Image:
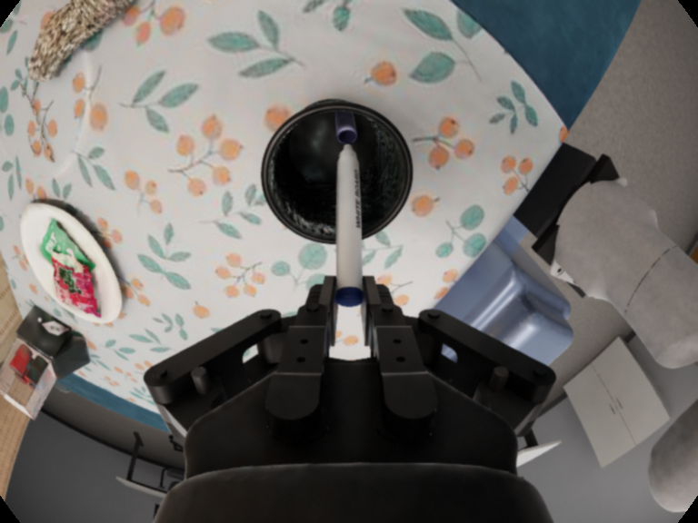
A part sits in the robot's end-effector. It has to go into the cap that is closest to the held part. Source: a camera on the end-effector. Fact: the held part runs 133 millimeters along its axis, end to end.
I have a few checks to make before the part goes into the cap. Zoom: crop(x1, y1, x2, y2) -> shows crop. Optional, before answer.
crop(300, 100, 400, 200)
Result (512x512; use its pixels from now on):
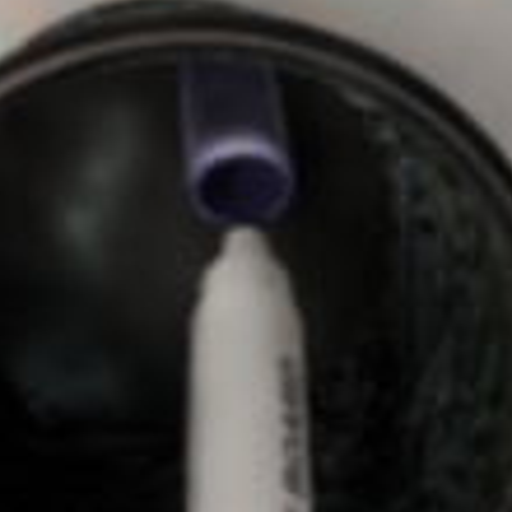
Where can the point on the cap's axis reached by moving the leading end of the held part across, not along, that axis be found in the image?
x=243, y=205
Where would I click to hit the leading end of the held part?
x=244, y=221
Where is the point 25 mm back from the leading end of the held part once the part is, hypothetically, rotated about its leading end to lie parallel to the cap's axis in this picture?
x=260, y=341
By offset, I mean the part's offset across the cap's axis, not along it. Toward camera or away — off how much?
3.4 mm away from the camera.
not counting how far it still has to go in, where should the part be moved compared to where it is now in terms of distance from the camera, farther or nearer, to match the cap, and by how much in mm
nearer, 3.4 mm
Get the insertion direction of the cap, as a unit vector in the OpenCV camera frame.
[-0.09, -0.92, 0.38]
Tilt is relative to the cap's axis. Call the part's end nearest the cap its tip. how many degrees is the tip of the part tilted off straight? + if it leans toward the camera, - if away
-9°
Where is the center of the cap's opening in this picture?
x=241, y=189
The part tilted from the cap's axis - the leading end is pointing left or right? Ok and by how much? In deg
4 degrees right
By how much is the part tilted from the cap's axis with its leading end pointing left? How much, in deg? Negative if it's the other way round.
-4
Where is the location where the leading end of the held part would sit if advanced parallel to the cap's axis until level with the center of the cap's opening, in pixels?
x=242, y=205
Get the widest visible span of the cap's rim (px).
89
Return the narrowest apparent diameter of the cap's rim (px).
62
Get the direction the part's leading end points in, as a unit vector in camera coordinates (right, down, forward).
[-0.01, -0.86, 0.52]
